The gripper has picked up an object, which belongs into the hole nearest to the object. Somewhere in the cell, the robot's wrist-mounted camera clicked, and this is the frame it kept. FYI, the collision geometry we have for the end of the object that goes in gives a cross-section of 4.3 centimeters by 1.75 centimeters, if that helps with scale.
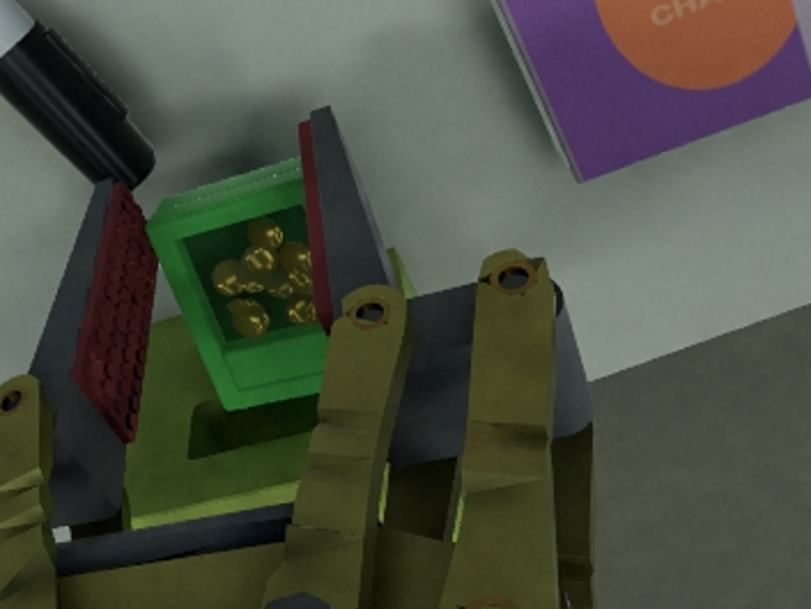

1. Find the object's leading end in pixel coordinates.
[309, 376]
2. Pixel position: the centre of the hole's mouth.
[267, 411]
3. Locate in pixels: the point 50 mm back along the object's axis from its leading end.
[237, 202]
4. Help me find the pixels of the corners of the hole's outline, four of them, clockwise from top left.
[193, 404], [347, 362], [353, 420], [186, 461]
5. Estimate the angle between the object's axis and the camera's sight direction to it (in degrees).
57°
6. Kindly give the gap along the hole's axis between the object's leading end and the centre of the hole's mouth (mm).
2 mm
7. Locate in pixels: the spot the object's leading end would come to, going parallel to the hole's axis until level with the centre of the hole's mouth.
[313, 383]
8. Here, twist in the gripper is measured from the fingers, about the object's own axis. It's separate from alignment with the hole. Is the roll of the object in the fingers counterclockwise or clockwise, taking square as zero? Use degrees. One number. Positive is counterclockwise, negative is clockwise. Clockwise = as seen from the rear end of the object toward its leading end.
0
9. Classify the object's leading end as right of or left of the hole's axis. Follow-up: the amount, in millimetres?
right, 14 mm
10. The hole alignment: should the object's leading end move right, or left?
left
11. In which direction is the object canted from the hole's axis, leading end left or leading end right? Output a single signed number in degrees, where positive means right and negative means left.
-7
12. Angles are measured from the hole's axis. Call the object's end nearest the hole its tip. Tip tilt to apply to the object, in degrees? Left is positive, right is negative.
-7°
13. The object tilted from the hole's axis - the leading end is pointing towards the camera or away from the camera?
towards
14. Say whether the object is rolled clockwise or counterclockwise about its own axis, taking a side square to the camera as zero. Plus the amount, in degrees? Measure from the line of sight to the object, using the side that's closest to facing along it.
clockwise, 15°
